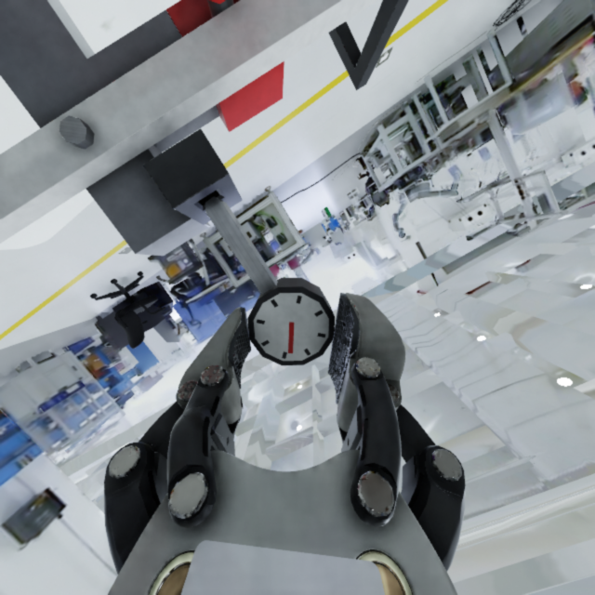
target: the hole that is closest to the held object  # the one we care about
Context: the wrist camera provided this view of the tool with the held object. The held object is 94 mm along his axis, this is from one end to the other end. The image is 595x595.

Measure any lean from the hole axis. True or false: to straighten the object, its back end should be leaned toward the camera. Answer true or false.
true
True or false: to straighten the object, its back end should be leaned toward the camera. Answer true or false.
true
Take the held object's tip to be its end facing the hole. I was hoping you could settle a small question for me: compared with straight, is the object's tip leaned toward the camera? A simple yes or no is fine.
Yes
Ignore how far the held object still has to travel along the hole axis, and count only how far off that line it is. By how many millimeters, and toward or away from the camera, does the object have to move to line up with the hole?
3.7 mm away from the camera.
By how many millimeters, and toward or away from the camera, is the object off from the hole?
3.7 mm toward the camera.
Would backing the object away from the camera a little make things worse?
No
